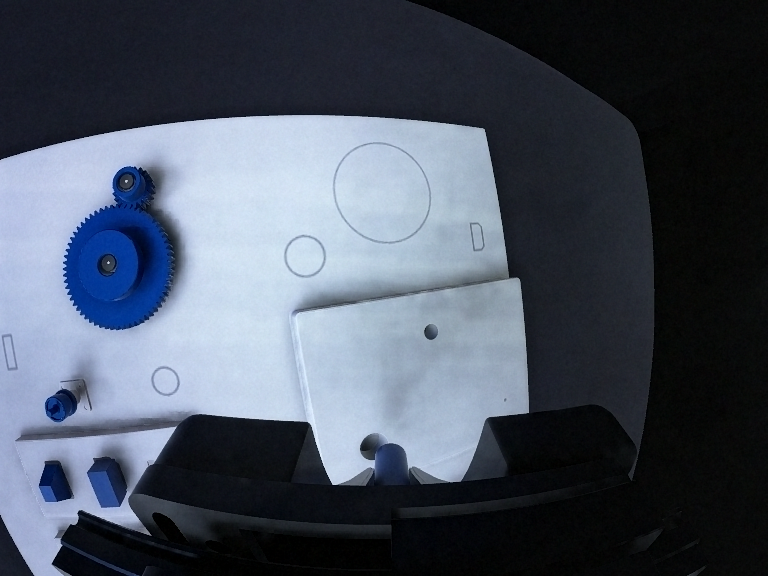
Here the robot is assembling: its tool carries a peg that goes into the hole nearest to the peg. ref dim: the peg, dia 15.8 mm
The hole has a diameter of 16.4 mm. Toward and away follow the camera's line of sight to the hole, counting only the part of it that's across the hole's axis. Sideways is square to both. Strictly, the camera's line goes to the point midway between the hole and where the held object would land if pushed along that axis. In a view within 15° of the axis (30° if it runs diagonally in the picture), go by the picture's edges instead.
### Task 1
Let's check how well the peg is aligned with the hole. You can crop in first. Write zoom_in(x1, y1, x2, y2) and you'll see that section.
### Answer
zoom_in(320, 360, 450, 490)
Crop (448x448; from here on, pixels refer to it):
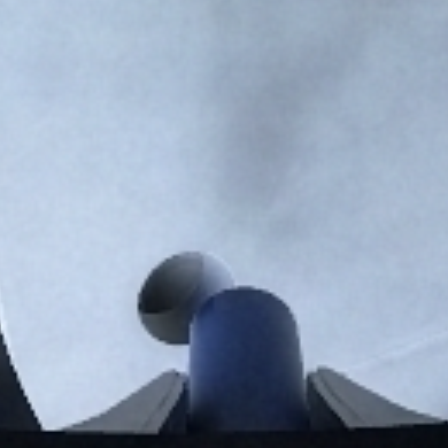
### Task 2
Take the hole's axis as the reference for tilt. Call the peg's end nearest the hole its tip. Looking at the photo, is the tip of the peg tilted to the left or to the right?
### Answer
To the right.
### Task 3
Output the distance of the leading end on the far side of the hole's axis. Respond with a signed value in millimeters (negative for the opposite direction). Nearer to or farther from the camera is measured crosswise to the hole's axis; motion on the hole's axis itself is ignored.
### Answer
-2.7
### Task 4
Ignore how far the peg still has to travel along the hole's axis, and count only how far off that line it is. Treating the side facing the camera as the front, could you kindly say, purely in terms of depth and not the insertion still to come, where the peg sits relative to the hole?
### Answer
In front of it
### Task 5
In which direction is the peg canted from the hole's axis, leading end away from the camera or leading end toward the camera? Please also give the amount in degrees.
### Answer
away, 16°
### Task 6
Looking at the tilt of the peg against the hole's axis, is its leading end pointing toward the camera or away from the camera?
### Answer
away
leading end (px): (244, 333)
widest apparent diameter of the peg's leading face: 108 px
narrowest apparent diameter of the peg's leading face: 94 px
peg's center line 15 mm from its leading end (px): (246, 378)
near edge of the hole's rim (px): (155, 268)
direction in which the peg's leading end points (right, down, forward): [0.00, 0.04, 1.00]
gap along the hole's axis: 22.4 mm
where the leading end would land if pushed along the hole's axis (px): (187, 280)
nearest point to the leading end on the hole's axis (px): (244, 354)
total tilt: 23°
